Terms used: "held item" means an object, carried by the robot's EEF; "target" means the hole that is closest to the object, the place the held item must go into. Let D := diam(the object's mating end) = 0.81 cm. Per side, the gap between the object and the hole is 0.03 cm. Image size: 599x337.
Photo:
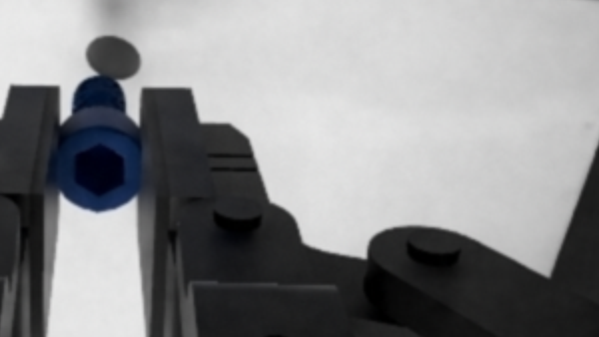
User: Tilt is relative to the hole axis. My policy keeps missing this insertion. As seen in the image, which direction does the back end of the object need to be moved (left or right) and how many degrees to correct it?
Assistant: Left, 7 degrees
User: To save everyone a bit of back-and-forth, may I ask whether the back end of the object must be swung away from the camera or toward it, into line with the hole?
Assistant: Away
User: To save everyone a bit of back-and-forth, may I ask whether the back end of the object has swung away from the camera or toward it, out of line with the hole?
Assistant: Toward
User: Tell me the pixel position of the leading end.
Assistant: (98, 98)
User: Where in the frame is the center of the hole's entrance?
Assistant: (113, 58)
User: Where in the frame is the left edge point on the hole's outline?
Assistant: (87, 49)
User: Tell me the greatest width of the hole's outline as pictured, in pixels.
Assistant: 55 px
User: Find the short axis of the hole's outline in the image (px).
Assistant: 41 px
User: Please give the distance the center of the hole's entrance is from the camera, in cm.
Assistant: 18.9 cm
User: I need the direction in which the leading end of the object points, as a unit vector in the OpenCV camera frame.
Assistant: [0.03, -0.34, 0.94]
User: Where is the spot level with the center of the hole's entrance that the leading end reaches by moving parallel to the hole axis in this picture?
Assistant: (113, 60)
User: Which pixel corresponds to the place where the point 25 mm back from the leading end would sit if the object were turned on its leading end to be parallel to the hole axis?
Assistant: (57, 213)
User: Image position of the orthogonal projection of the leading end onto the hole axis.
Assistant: (99, 97)
